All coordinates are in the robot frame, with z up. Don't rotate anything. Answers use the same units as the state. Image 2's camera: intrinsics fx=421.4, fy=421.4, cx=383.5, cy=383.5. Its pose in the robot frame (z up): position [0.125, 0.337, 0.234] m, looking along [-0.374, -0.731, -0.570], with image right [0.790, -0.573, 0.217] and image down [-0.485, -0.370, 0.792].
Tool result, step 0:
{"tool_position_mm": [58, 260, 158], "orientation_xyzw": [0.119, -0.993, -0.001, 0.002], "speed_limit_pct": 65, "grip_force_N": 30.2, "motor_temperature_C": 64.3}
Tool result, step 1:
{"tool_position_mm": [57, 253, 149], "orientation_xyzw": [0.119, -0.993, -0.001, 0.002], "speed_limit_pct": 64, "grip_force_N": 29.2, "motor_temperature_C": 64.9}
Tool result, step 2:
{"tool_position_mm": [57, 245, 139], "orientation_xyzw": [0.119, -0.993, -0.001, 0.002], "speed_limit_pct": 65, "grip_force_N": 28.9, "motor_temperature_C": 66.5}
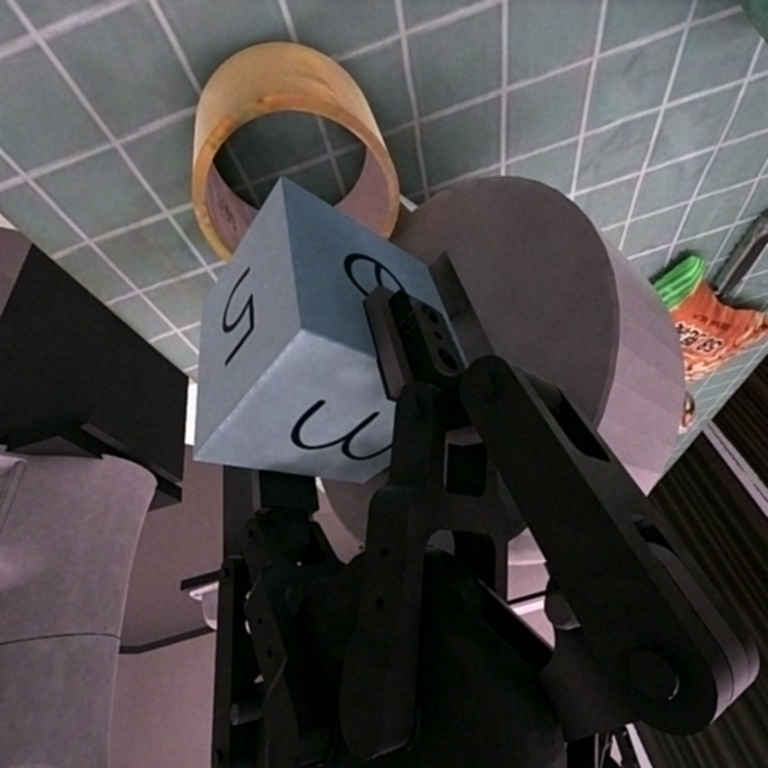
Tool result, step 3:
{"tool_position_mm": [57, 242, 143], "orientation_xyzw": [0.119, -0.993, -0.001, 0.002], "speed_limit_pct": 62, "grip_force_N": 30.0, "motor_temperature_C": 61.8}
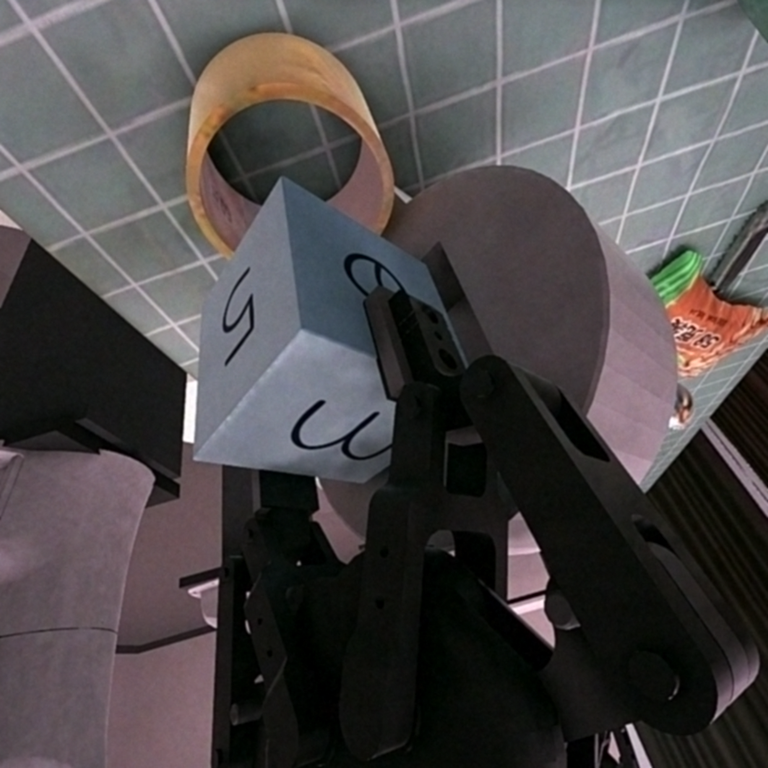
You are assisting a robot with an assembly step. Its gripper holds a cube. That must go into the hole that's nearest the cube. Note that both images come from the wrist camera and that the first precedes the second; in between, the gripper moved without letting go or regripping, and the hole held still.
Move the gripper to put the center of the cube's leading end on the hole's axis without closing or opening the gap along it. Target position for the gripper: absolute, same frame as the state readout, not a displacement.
[65, 244, 136]

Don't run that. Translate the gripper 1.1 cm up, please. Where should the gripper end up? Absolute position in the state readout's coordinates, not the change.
[57, 242, 154]
